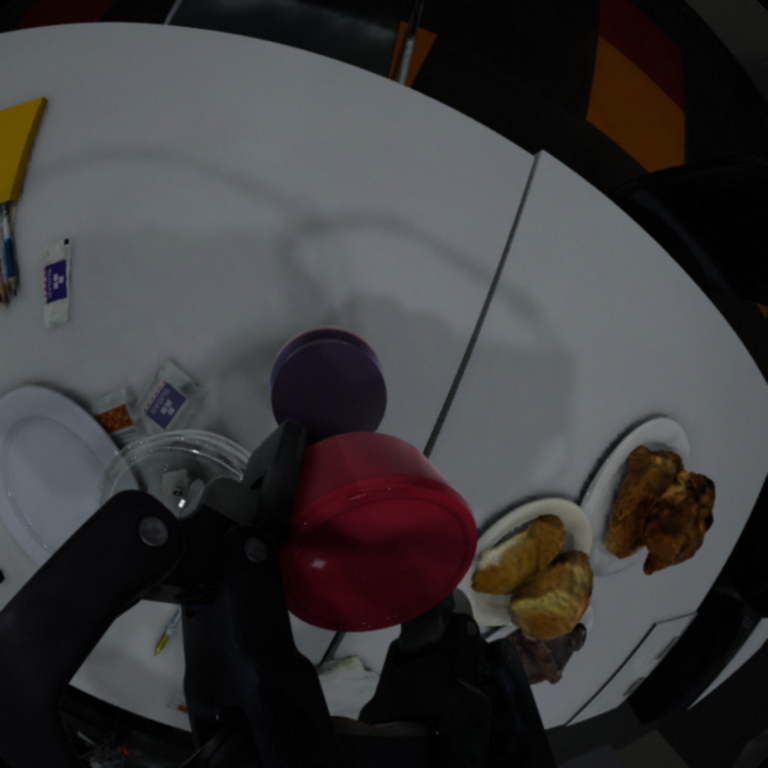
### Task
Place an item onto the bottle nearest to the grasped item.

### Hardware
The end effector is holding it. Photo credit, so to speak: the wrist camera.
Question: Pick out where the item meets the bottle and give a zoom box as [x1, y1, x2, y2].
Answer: [140, 270, 490, 620]
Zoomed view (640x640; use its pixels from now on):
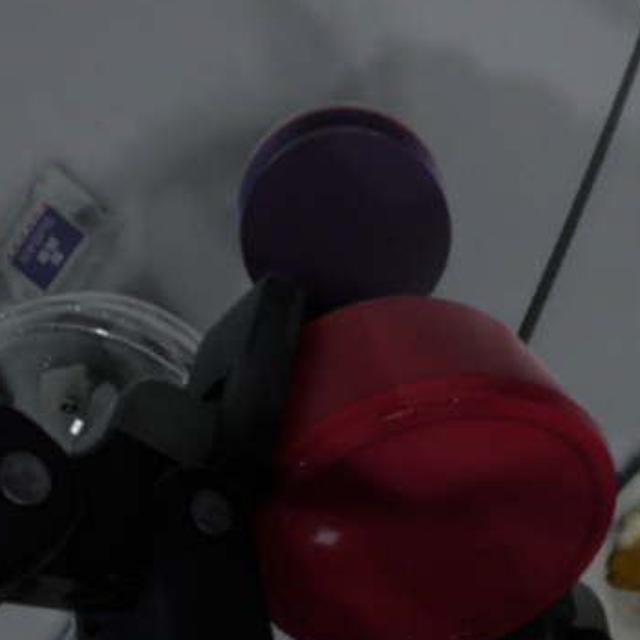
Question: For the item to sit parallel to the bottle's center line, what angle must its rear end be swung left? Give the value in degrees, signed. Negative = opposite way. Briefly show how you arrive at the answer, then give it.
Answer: Leading end at [393, 438]
20 mm back along its center line: [427, 518]
If it were straight, that would be at [410, 510]
The difference has a component of 15.0 px right
At about 7.39 px/mm, that's 15.0 / 7.39 = 2.0 mm
Its rear end leans asin(2.0 / 20) = 6° that way, so its leading end points left
So: 6
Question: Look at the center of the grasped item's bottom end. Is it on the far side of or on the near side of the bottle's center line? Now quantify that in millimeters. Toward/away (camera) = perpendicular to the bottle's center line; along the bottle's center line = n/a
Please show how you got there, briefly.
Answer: Leading end at [393, 438], bottle at [346, 238]
Gap along the axis ≈ 34.7 mm
Pushed straight on, it lands at [374, 354]
Its miss has a component of 118.7 px to the far side
Scale that way ≈ 4.7 px/mm
Offset = 118.7 / 4.7 = 25.3 mm
So: 25.3 mm to the far side
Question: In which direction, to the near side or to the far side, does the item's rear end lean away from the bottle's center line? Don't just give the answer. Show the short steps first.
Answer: Leading end at [393, 438]
20 mm back along its center line: [427, 518]
If it were straight, that would be at [410, 510]
The difference has a component of 12.2 px to the far side
At about 5.67 px/mm, that's 12.2 / 5.67 = 2.2 mm
Its rear end leans asin(2.2 / 20) = 6° that way, so its leading end points to the near side
So: Far side
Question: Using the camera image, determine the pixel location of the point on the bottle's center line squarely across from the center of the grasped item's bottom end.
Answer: [356, 293]
